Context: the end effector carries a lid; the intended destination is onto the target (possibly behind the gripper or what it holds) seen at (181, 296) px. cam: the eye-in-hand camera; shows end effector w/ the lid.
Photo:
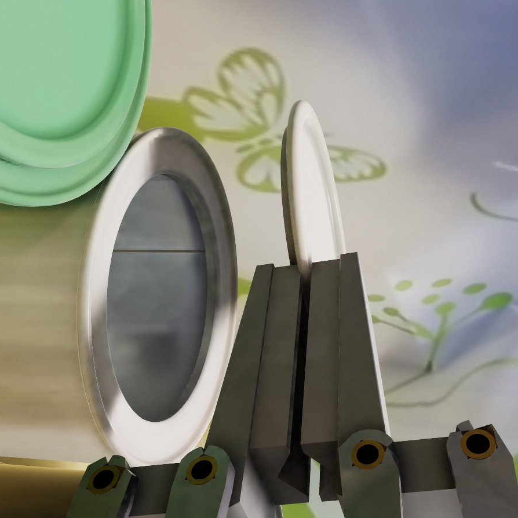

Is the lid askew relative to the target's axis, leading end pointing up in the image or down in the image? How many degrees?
down, 8.3°

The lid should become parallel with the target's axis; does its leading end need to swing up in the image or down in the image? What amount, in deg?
up, 8.3°

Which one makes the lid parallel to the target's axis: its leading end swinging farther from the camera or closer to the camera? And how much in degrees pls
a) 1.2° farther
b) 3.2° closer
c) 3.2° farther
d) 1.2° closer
c

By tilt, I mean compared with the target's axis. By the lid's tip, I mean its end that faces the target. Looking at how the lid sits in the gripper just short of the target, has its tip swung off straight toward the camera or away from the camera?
Its tip has swung 3.2° toward the camera.

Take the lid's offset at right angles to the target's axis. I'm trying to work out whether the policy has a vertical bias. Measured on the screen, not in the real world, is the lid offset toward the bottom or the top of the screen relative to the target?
Top

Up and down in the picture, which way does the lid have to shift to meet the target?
Down

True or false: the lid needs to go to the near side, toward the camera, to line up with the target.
True

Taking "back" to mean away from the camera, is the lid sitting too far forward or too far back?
too far back

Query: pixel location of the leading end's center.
(309, 238)

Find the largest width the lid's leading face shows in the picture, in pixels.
229 px

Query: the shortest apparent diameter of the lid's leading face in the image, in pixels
40 px

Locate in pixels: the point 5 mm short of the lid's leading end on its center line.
(324, 236)

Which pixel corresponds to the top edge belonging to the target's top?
(185, 129)

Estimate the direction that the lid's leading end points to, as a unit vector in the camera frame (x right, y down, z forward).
[-0.98, 0.14, 0.14]

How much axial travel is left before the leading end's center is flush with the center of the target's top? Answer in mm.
36 mm

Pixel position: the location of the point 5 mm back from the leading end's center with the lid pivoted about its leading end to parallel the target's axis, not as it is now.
(324, 238)

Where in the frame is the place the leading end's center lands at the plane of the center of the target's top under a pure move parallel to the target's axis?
(204, 237)
